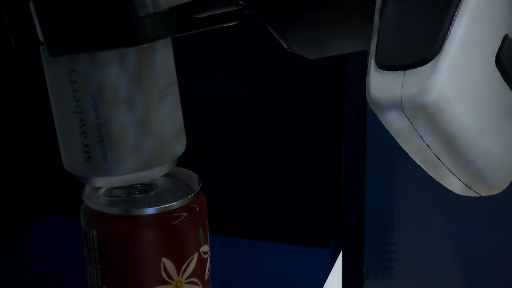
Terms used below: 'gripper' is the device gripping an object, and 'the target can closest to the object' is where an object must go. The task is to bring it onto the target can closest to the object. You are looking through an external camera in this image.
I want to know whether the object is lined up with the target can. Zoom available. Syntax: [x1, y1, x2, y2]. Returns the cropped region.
[0, 10, 250, 260]
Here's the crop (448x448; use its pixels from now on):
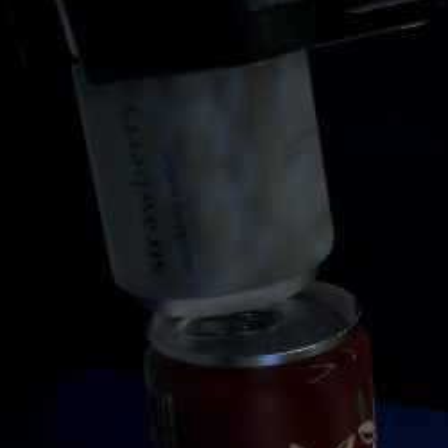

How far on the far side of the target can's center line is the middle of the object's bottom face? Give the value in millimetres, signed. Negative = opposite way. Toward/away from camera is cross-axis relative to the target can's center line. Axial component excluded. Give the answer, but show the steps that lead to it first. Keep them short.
Bottom at (229, 285), target can at (255, 314)
Gap along the axis ≈ 2.5 mm
Pushed straight on, it lands at (230, 294)
Its miss has a component of 21.5 px farther from the camera
Scale that way ≈ 1.44 px/mm
Offset = 21.5 / 1.44 = 14.9 mm
=> 14.9

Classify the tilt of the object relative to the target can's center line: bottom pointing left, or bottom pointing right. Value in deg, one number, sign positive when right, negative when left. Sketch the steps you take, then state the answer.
Bottom at (229, 285)
50 mm back along its center line: (197, 98)
If it were straight, that would be at (213, 98)
The difference has a component of 16.3 px left
At about 4.06 px/mm, that's 16.3 / 4.06 = 4.0 mm
Its rear end leans asin(4.0 / 50) = 5° that way, so its bottom points right
=> 5

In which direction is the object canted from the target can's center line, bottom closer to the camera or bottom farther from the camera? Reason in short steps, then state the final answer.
Bottom at (229, 285)
50 mm back along its center line: (197, 98)
If it were straight, that would be at (213, 98)
The difference has a component of 2.1 px farther from the camera
At about 0.97 px/mm, that's 2.1 / 0.97 = 2.2 mm
Its rear end leans asin(2.2 / 50) = 3° that way, so its bottom points closer to the camera
=> Closer

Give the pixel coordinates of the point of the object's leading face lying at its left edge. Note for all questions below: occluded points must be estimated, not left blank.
(138, 300)

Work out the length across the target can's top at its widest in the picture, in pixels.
214 px

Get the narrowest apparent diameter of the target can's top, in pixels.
79 px

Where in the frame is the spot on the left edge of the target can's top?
(146, 323)

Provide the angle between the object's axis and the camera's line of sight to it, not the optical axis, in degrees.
72°

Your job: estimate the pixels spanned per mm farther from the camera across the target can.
1.5

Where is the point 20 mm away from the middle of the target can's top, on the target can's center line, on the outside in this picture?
(249, 239)

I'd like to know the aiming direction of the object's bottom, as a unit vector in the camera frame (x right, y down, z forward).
[0.12, 0.94, 0.31]
